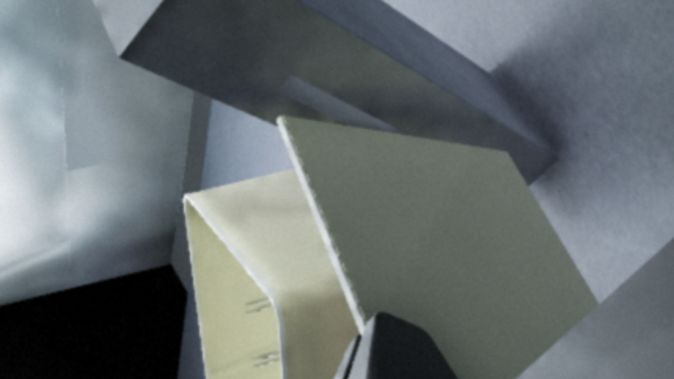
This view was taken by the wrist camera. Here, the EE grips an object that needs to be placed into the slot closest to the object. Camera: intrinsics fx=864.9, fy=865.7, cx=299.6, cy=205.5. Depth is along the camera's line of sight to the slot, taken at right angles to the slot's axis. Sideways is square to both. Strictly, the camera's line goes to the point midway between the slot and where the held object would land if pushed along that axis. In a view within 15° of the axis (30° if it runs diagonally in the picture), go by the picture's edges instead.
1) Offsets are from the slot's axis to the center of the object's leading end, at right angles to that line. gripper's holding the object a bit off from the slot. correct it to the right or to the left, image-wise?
to the left
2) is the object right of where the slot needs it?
yes
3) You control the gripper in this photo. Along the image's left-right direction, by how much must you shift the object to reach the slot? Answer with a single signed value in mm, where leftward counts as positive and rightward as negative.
+3.4 mm
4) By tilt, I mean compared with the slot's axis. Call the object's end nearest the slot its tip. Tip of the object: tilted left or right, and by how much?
Right by 6°
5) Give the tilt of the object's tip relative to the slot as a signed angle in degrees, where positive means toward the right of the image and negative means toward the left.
+6°
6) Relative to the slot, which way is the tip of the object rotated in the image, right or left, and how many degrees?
Right, 6 degrees
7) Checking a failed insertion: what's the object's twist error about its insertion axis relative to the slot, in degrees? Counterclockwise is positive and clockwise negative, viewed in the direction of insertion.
18°
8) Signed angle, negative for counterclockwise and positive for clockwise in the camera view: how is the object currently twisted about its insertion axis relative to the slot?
-18°
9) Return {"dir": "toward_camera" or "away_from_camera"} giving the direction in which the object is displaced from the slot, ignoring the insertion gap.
{"dir": "toward_camera"}
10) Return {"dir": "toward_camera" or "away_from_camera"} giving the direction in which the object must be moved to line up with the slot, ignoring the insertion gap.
{"dir": "away_from_camera"}
